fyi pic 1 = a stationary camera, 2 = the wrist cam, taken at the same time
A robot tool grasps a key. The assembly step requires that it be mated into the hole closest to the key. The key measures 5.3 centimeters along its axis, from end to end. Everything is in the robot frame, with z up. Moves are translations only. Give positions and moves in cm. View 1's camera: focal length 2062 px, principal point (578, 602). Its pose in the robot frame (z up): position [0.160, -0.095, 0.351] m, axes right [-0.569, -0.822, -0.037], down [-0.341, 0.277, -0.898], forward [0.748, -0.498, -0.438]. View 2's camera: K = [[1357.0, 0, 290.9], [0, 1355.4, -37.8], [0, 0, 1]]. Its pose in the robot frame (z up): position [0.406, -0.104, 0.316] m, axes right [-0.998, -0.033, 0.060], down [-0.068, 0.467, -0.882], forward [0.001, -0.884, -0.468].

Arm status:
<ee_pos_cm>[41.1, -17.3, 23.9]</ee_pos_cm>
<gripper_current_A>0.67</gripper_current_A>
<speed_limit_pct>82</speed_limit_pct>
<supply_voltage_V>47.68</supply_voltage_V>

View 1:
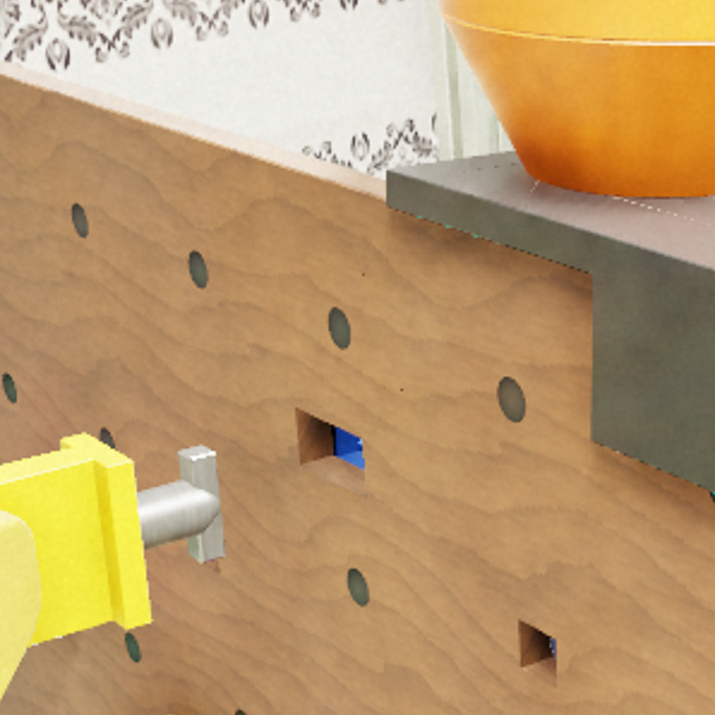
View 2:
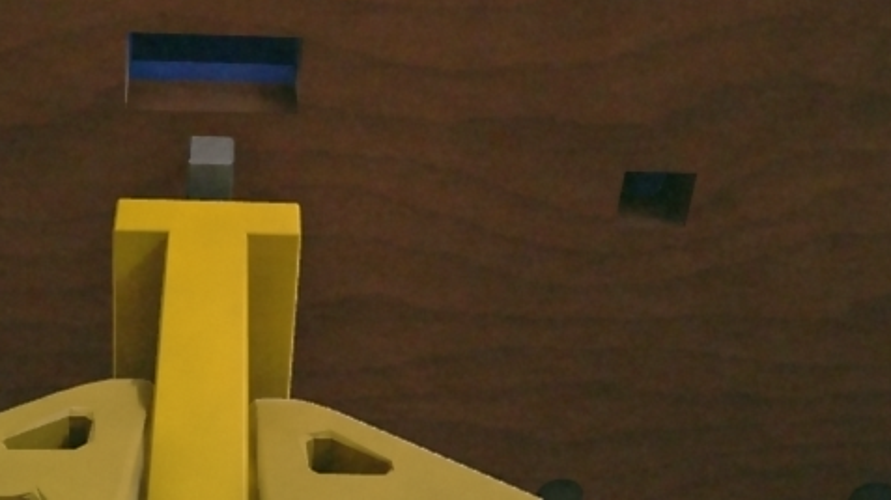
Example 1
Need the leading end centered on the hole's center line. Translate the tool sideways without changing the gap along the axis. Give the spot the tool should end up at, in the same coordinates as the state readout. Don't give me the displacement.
[41.1, -17.3, 24.1]
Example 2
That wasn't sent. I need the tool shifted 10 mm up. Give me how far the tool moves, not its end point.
[0.0, 0.0, 1.0]
